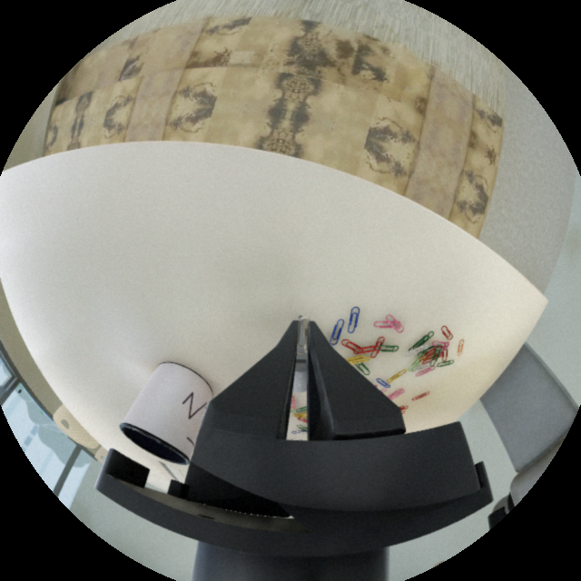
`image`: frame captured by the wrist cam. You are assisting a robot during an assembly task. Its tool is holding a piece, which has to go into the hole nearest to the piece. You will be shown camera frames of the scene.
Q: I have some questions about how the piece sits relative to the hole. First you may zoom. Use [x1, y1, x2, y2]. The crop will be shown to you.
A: [240, 290, 340, 390]
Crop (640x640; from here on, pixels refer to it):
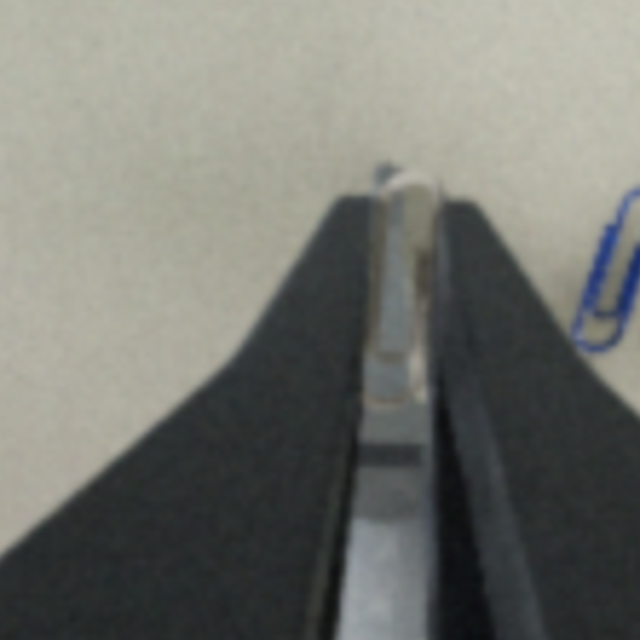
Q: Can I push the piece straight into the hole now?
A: No. Turn the piece 15° clockwise, as seen from its tail end. Then push it straight in.
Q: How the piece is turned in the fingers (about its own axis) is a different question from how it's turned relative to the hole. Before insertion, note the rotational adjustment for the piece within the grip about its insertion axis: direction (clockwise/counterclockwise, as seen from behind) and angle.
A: Clockwise, 15°
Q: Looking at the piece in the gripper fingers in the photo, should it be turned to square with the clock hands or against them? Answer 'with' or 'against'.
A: with
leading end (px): (388, 406)
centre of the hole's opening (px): (382, 454)
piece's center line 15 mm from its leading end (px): (398, 285)
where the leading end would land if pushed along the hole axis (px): (384, 460)
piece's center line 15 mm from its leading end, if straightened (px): (396, 284)
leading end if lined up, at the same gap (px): (386, 401)
